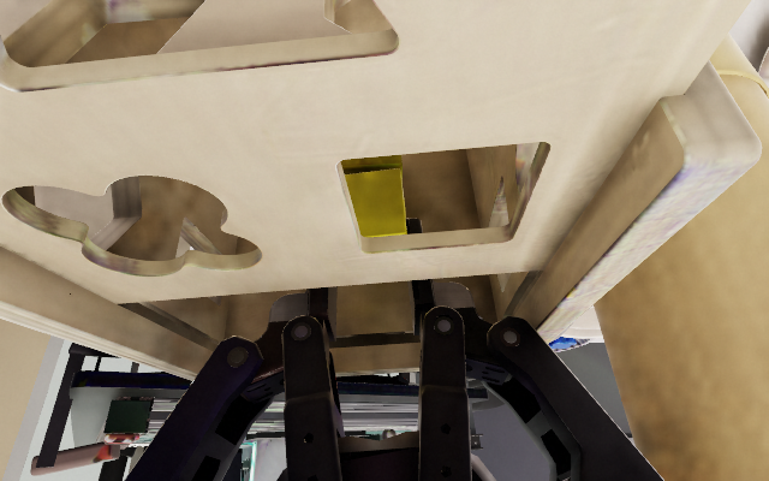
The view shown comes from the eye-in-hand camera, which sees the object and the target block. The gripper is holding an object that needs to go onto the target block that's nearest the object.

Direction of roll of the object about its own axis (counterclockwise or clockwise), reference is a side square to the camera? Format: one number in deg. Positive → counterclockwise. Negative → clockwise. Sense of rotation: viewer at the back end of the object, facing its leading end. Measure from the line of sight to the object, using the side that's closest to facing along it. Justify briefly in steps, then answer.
Across its leading end, its midline runs from [330, 198] to [403, 190]
Square to the camera, that would run from [329, 196] to [403, 192]
So it's rolled about 7° counterclockwise
Answer: 7
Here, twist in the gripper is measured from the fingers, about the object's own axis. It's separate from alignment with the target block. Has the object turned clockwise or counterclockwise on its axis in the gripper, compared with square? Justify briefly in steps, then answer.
Across its leading end, its midline runs from [330, 198] to [403, 190]
Square in the fingers, that would run from [329, 196] to [403, 192]
So it's rolled about 6° counterclockwise
Answer: counterclockwise
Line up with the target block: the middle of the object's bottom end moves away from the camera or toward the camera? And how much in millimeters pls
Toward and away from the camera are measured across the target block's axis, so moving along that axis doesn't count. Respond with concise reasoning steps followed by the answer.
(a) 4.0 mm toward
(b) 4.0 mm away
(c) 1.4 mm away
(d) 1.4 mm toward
Leading end at [366, 194], target block at [366, 188]
Gap along the axis ≈ 5.6 mm
Pushed straight on, it lands at [366, 182]
Its miss has a component of 5.8 px toward the camera
Scale that way ≈ 1.44 px/mm
Offset = 5.8 / 1.44 = 4.0 mm
Answer: b
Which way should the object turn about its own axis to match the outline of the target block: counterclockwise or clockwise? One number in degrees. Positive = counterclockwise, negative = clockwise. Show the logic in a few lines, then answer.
Across its leading end, its midline runs from [330, 198] to [403, 190]
Matched to the target block, that would run from [329, 196] to [403, 192]
So it's rolled about 6° counterclockwise
Answer: -6
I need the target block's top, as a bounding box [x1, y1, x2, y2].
[326, 164, 403, 209]
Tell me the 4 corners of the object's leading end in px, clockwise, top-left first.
[321, 176], [400, 167], [405, 209], [338, 217]
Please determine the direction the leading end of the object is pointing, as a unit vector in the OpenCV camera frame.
[-0.06, -0.88, 0.48]
